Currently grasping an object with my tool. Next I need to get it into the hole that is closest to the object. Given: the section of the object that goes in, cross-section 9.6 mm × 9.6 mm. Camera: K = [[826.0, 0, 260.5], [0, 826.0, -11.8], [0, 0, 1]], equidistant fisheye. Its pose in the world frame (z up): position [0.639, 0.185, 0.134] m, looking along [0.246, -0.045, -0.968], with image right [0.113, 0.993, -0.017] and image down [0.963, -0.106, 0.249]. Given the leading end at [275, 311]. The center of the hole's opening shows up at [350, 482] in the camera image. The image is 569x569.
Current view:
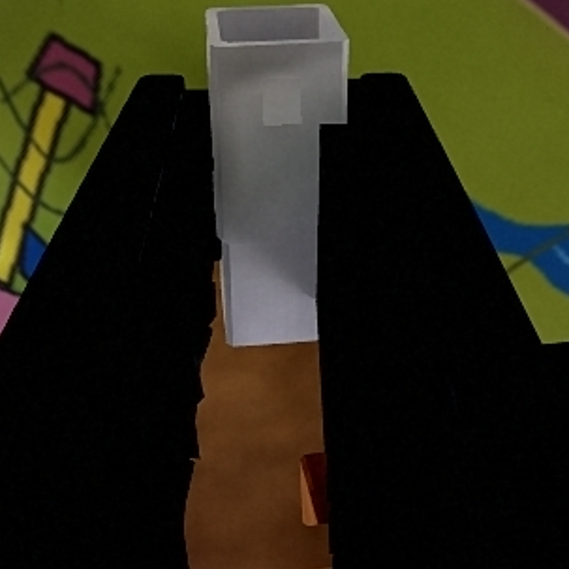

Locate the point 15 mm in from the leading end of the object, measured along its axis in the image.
[274, 158]

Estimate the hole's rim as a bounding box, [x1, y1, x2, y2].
[299, 439, 407, 526]

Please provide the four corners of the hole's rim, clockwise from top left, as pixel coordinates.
[299, 455], [394, 439], [407, 510], [302, 526]

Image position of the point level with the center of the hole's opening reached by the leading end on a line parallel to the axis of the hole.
[320, 489]

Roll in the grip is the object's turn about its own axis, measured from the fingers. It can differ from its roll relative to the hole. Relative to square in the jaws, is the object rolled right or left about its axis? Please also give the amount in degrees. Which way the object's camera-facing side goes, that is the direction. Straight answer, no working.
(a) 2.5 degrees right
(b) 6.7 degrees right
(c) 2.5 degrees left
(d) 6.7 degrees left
b

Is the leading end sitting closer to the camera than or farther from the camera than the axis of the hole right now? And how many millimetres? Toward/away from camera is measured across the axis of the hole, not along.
0.0 mm

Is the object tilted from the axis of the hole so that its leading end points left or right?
Left

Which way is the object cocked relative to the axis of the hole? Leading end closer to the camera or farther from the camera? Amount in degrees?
1.5 degrees farther

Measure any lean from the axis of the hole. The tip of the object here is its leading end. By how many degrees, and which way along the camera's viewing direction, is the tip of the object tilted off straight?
1.5° away from the camera

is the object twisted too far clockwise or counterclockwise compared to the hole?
counterclockwise

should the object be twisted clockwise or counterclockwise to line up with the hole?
clockwise

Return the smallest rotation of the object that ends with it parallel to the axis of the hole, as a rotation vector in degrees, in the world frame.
[0, 0, 11]

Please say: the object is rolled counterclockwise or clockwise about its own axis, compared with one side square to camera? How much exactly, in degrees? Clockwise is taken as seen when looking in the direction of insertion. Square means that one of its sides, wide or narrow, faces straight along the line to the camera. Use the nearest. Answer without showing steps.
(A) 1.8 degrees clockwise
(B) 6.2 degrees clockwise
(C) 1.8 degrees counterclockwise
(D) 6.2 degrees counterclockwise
D

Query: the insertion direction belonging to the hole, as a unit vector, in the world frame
[1.00, 0.09, 0.00]
